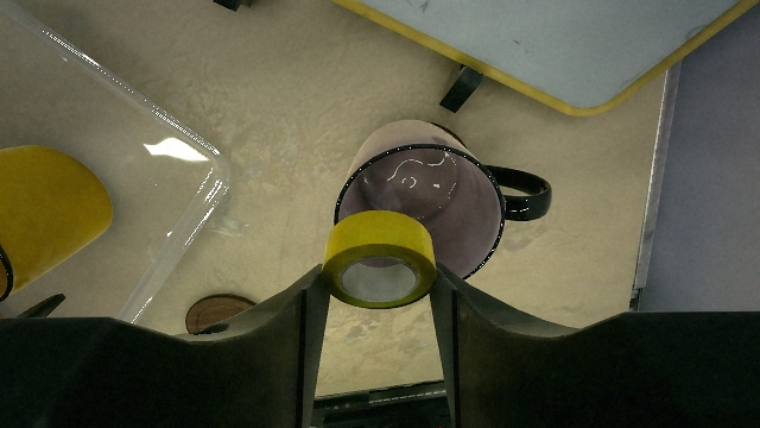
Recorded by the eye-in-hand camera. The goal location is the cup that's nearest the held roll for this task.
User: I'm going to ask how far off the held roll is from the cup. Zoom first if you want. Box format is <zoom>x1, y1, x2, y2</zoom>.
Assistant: <zoom>140, 0, 520, 380</zoom>
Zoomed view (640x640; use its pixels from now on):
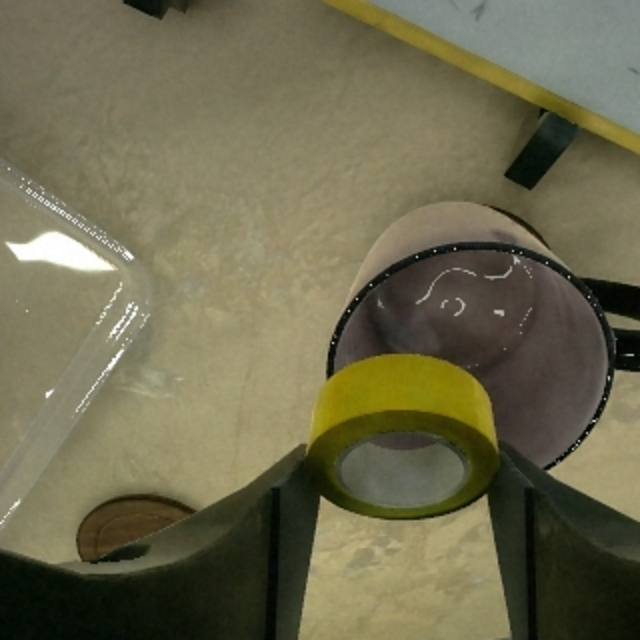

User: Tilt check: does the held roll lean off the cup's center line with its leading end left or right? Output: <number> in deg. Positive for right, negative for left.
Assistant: 1

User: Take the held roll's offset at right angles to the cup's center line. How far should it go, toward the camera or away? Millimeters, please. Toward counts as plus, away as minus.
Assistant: -6.1 mm

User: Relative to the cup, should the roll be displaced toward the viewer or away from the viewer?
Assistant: Away from the viewer

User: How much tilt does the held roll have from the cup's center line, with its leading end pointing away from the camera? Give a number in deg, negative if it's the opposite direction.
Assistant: -17

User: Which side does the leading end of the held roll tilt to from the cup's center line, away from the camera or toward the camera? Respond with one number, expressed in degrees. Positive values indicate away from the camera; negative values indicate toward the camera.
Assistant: -17
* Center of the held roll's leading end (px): (402, 417)
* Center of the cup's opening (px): (469, 381)
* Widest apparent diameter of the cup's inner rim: 273 px
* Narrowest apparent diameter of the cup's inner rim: 233 px
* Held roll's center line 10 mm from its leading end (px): (402, 447)
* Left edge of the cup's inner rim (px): (336, 393)
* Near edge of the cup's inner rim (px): (460, 248)
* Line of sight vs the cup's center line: 30°
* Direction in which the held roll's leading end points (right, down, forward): [0.00, -0.70, 0.72]
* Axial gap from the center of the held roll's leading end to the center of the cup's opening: 26.5 mm
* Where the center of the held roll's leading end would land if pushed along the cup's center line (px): (403, 370)
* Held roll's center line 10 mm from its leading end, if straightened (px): (402, 439)
